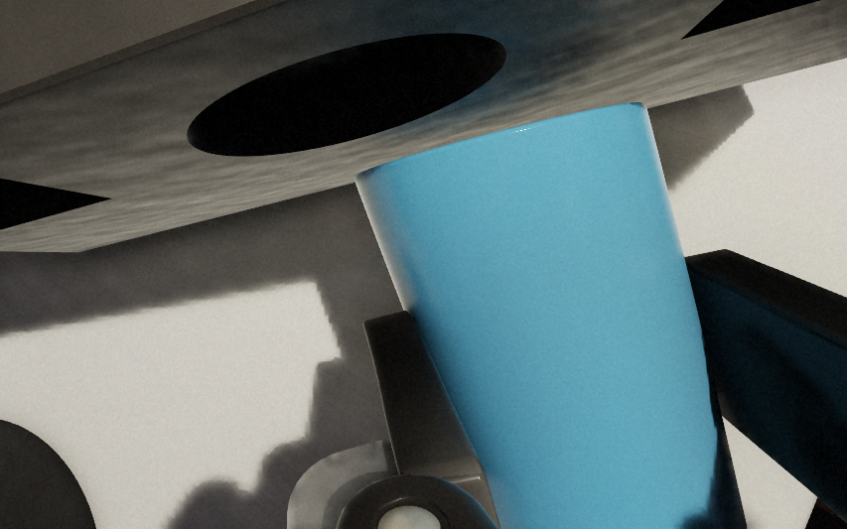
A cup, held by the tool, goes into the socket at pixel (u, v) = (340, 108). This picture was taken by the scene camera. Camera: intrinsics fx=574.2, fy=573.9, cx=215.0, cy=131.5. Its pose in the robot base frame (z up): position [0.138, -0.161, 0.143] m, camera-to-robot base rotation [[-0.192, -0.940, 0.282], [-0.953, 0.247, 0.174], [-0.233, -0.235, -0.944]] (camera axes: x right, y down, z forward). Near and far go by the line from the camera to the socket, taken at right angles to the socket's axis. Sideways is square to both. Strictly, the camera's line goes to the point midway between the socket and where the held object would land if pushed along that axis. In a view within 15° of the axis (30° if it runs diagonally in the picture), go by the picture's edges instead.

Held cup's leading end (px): [485, 143]
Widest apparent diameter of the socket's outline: 330 px
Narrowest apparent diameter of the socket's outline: 90 px
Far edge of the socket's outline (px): [363, 137]
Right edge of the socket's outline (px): [506, 58]
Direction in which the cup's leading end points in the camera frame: [-0.22, -0.96, 0.19]
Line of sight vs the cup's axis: 87°
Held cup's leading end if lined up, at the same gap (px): [352, 152]
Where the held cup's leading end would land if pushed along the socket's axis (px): [472, 106]
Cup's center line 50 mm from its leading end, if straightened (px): [610, 509]
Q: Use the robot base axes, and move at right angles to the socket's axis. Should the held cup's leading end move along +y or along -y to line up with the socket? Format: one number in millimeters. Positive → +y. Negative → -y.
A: 20.5
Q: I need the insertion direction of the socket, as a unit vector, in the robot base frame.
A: [1.00, 0.00, 0.00]
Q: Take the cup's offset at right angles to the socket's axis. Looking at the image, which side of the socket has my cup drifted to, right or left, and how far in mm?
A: Right, 17.4 mm
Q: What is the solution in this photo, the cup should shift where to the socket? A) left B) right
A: A
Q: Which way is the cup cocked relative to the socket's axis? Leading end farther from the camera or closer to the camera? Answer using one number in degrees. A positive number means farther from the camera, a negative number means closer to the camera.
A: -6
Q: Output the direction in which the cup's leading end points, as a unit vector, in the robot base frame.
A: [0.99, 0.01, 0.10]
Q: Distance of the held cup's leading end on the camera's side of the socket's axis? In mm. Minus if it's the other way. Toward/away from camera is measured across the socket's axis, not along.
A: -20.6
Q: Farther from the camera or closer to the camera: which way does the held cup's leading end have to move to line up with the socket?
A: Closer
